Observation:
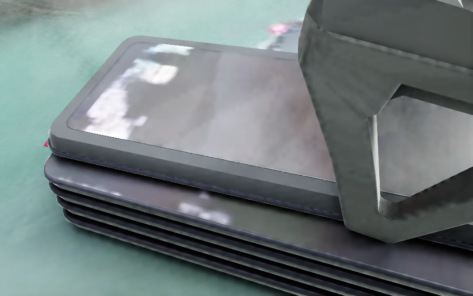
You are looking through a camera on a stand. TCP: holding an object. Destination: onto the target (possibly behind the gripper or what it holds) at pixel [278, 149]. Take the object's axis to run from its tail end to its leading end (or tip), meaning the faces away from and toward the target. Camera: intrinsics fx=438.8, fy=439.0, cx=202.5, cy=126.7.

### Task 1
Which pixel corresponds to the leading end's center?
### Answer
(278, 123)

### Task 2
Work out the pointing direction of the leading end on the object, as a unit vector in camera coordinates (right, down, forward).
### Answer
[0.10, 0.73, 0.68]

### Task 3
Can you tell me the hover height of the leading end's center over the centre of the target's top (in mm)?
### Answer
2.7 mm

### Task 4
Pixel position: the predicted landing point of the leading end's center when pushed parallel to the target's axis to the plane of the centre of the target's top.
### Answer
(278, 128)

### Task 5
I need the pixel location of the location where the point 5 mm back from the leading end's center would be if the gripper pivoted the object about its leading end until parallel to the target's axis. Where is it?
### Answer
(278, 113)

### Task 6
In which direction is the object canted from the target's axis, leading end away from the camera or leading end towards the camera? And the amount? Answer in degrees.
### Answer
Away, 1°

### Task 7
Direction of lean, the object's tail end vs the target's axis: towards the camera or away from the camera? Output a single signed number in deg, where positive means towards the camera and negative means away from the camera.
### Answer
+1

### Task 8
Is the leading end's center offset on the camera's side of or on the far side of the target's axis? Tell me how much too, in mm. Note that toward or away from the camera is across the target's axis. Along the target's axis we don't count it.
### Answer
Far side, 11.2 mm

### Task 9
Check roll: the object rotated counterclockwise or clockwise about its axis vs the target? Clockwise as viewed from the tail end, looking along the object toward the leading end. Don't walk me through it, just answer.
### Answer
Counterclockwise

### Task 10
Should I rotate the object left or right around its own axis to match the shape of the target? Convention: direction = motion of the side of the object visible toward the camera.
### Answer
Left

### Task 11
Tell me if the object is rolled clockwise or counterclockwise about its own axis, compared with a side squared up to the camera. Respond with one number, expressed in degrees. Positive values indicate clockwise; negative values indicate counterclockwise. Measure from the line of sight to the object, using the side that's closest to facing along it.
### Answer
+13
